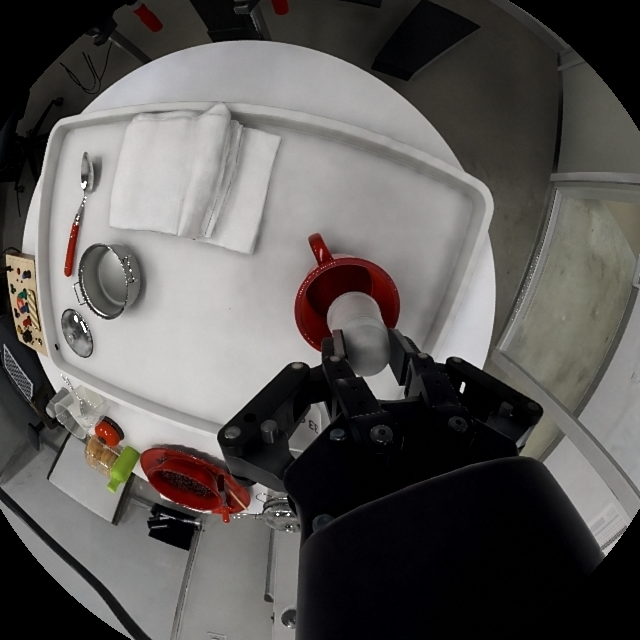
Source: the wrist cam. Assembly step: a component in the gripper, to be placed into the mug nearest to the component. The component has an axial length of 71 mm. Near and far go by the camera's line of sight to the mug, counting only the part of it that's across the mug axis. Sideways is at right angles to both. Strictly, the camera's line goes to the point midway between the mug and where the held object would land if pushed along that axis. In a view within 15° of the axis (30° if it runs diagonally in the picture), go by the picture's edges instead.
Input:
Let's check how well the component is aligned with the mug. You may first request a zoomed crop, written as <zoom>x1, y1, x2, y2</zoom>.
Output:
<zoom>220, 190, 430, 400</zoom>
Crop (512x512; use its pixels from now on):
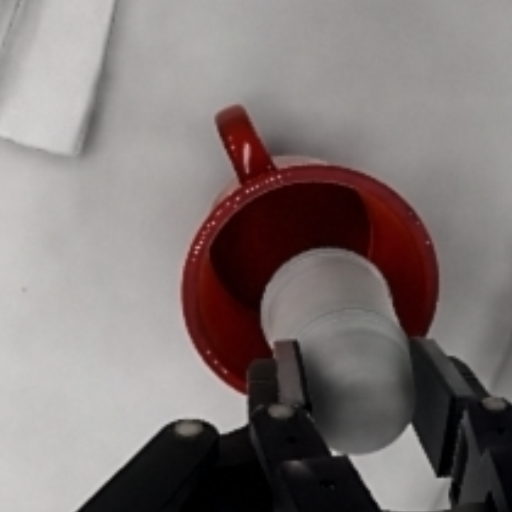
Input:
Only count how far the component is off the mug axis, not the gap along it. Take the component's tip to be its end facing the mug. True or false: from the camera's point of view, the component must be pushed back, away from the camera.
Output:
False
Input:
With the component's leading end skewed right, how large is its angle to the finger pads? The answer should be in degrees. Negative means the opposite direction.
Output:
0
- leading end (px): (326, 311)
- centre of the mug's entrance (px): (315, 297)
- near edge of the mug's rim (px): (269, 188)
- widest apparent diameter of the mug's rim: 235 px
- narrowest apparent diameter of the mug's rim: 218 px
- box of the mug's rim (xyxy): [196, 180, 429, 400]
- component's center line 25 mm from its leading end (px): (338, 339)
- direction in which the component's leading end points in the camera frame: [-0.02, -0.36, 0.93]
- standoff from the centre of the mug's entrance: 2.4 mm
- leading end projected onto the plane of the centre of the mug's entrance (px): (325, 308)
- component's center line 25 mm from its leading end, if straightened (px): (338, 340)
